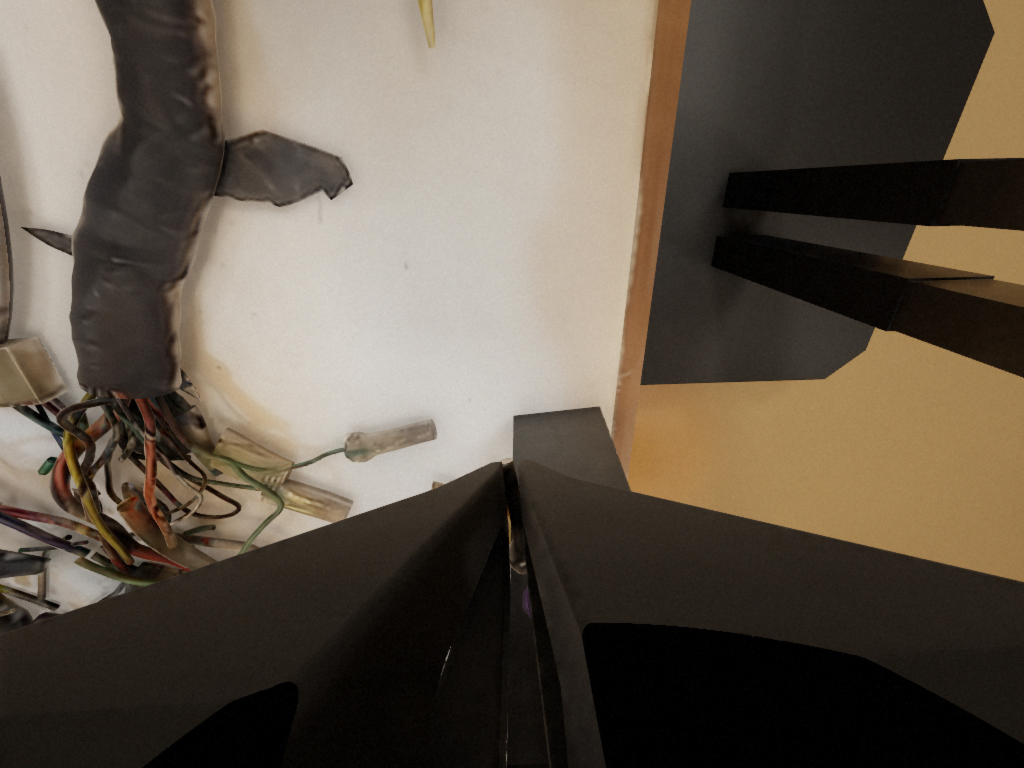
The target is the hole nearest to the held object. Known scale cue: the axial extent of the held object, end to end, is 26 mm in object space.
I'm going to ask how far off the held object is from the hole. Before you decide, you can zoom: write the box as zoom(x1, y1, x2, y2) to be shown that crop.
zoom(420, 360, 690, 630)
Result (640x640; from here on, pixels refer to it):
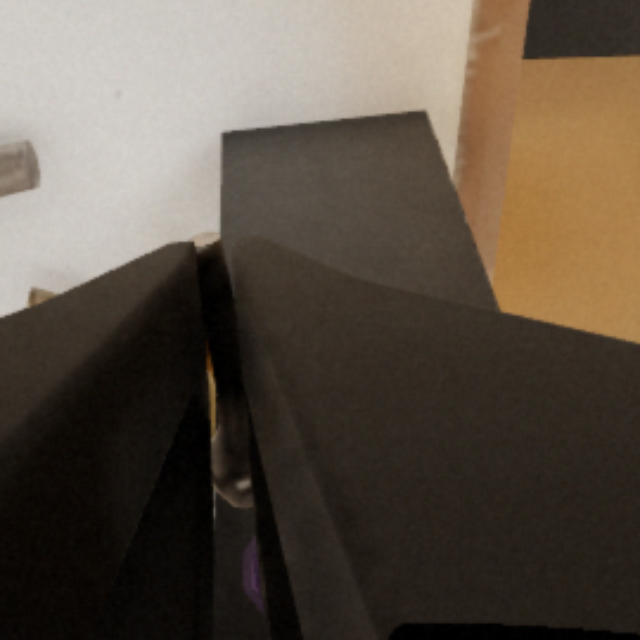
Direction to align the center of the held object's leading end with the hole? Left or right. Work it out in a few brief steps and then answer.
Leading end at (246, 494), hole at (305, 566)
Gap along the axis ≈ 6.6 mm
Pushed straight in, it lands at (254, 539)
Its miss has a component of 45.9 px left
Scale that way ≈ 10.28 px/mm
Offset = 45.9 / 10.28 = 4.5 mm
Final answer: right
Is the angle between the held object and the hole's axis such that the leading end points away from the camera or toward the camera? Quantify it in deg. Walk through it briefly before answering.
Leading end at (246, 494)
20 mm back along its center line: (211, 304)
If it were straight, that would be at (218, 337)
The difference has a component of 39.8 px away from the camera
At about 7.8 px/mm, that's 39.8 / 7.8 = 5.1 mm
Its back end leans asin(5.1 / 20) = 15° that way, so its leading end points toward the camera
Final answer: 15° toward
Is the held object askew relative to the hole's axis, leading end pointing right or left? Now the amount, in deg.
1° right
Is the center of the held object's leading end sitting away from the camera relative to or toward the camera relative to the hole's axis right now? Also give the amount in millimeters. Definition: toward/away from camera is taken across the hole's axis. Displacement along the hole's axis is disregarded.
3.7 mm away
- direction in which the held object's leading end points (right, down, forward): [0.17, 0.96, 0.20]
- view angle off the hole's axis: 35°
